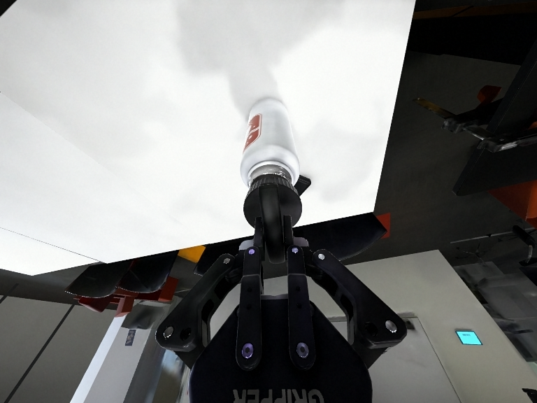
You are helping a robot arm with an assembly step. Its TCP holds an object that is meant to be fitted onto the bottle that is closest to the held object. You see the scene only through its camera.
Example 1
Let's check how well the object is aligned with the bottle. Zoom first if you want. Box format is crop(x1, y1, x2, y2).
crop(230, 150, 370, 290)
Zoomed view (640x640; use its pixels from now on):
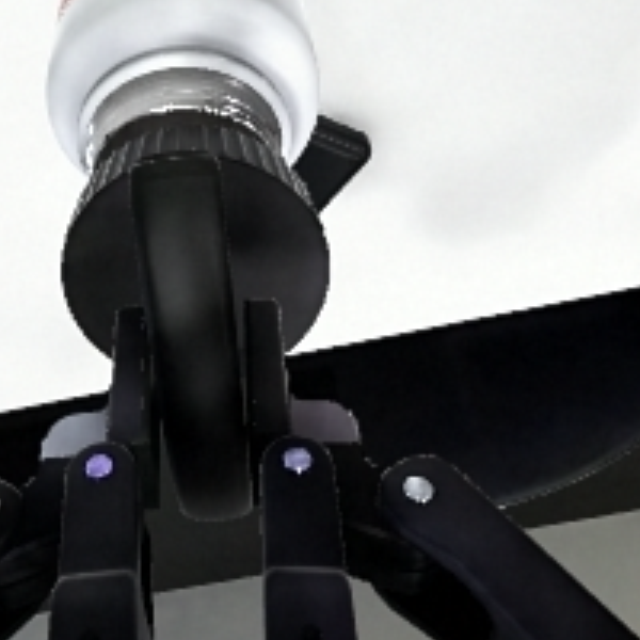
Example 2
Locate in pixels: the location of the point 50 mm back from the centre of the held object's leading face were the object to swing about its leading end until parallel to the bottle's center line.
(199, 398)
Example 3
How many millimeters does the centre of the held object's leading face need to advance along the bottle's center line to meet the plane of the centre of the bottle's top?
21 mm
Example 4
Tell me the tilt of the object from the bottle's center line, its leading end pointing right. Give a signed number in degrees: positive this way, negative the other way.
0
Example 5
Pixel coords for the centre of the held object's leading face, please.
(194, 238)
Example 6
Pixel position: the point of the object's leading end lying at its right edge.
(315, 235)
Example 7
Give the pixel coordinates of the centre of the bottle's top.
(184, 182)
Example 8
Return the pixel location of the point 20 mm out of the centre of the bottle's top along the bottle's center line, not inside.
(185, 232)
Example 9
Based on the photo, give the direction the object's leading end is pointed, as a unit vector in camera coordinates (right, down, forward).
[0.00, -0.48, 0.88]
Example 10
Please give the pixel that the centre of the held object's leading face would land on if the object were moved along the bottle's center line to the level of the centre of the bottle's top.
(192, 185)
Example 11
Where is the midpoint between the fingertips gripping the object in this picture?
(198, 334)
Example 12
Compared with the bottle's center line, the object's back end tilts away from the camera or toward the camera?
toward
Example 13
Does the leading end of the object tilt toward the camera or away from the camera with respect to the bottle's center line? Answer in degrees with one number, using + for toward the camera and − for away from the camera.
-20
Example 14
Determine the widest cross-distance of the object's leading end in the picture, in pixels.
243 px
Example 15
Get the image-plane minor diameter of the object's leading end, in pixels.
212 px
